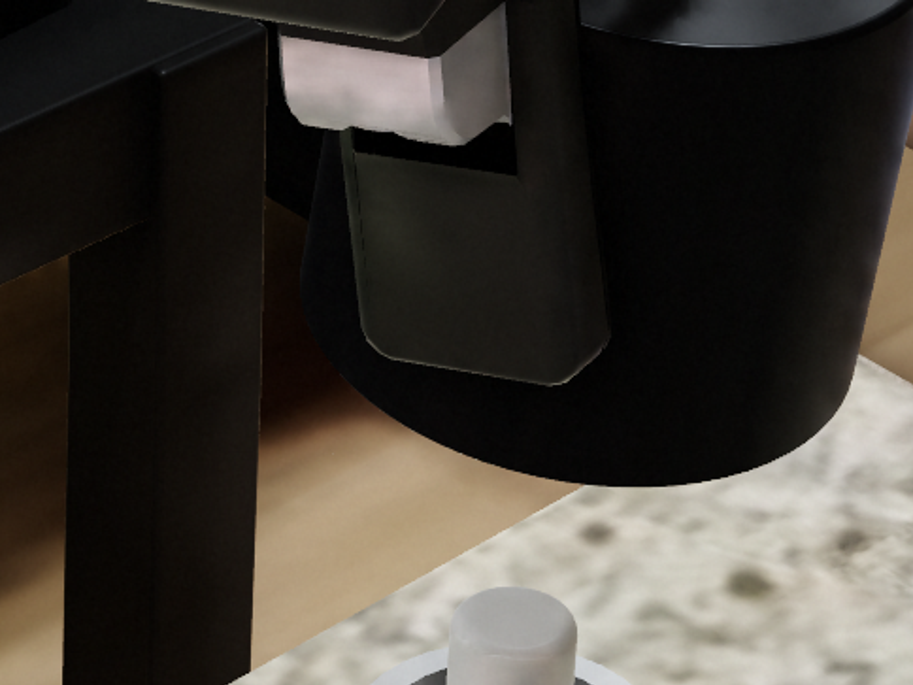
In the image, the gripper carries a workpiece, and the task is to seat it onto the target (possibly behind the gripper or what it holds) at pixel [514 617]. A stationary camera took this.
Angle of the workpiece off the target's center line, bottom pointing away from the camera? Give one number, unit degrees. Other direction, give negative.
0.9

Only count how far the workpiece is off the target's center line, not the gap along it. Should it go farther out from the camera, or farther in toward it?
Farther in toward the camera, 3 mm.

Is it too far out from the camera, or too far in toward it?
Too far out from the camera, 3 mm.

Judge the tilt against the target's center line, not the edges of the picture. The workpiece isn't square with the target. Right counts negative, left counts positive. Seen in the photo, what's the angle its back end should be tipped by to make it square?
6.0°

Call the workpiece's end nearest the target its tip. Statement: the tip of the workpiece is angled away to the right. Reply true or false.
false
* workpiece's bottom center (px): x=577, y=318
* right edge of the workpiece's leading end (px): x=854, y=360
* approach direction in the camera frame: [-0.03, 0.80, 0.60]
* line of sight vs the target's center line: 53.8°

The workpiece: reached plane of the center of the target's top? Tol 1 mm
no
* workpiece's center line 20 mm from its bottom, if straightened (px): x=590, y=133
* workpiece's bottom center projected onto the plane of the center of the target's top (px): x=558, y=602
